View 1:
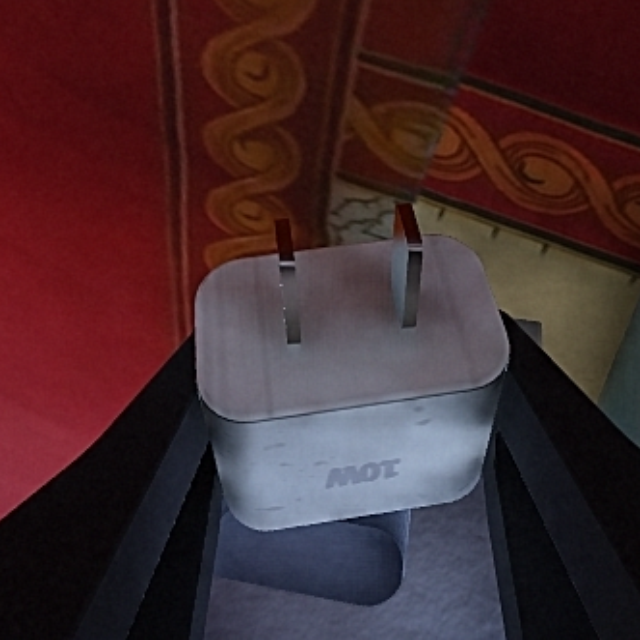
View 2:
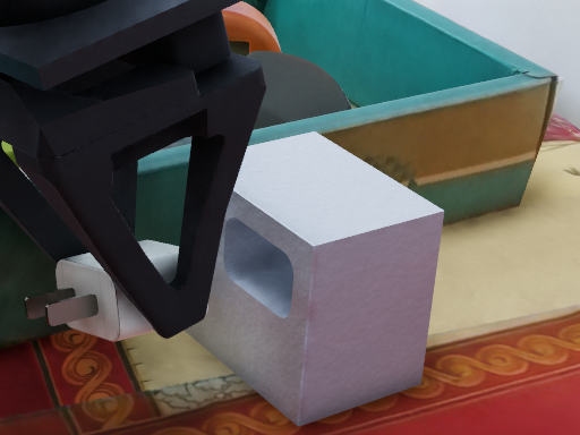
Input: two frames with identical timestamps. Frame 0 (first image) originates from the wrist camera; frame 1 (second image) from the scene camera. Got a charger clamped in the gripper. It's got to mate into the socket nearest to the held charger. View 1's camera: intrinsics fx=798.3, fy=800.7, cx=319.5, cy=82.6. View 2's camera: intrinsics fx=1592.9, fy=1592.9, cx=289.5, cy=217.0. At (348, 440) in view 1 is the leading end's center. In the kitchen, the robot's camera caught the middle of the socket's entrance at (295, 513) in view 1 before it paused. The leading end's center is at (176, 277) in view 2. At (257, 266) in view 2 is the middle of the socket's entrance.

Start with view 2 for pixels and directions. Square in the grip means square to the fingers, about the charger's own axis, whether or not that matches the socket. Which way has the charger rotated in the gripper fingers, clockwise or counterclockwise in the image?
Counterclockwise
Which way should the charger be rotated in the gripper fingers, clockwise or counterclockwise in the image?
Clockwise
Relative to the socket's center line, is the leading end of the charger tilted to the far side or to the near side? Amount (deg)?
Far side, 1°
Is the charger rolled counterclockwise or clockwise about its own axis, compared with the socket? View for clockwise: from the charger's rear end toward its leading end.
Counterclockwise
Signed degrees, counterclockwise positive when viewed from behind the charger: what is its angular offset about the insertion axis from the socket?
+18
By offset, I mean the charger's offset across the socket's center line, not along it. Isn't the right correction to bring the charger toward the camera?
Yes
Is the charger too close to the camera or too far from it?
Too far
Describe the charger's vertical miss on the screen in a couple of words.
Too far up
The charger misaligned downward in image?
No
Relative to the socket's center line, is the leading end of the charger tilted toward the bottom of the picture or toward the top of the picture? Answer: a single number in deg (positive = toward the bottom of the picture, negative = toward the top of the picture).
+1
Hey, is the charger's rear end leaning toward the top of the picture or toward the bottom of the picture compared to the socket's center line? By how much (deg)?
Up, 1°
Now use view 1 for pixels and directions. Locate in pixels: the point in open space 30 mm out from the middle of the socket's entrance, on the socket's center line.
(287, 417)
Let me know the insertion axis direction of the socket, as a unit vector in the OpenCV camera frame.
[0.02, 0.77, 0.64]
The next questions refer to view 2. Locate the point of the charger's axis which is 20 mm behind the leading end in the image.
(117, 292)
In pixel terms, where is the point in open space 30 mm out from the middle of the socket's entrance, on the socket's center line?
(172, 290)
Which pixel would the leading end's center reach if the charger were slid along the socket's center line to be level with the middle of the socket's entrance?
(242, 260)
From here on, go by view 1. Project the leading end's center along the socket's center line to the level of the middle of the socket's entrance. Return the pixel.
(347, 512)
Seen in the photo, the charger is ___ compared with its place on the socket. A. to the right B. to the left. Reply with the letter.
A
